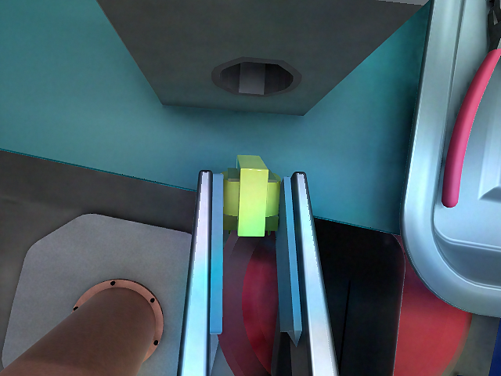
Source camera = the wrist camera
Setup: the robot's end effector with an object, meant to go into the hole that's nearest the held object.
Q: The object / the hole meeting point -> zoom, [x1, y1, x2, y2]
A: [100, 0, 410, 310]
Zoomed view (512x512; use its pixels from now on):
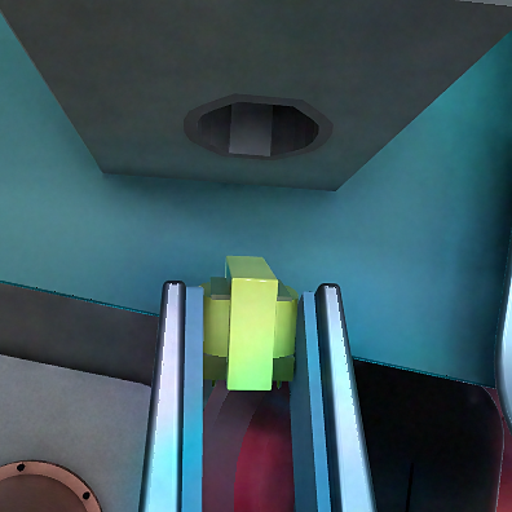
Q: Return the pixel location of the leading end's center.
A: (249, 266)
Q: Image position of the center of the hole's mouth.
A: (256, 132)
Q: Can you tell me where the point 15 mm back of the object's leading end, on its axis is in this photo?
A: (245, 341)
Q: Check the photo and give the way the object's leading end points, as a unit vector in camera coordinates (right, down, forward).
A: [0.05, -0.97, -0.24]
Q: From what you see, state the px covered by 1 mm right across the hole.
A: 5.3
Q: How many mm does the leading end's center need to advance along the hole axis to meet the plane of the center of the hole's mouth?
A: 24.9 mm
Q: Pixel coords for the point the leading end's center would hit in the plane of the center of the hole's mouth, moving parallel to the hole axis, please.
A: (256, 136)
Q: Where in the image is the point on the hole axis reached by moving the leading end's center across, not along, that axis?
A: (249, 264)
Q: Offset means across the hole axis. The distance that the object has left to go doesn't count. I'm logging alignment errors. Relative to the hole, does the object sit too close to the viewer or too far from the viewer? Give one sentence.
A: It sits too far from the viewer.
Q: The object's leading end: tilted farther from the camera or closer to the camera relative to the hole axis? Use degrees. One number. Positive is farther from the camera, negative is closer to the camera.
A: -15
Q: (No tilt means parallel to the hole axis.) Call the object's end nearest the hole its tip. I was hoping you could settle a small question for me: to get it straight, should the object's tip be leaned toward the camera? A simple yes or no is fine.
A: No
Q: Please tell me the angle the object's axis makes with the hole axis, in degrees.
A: 15
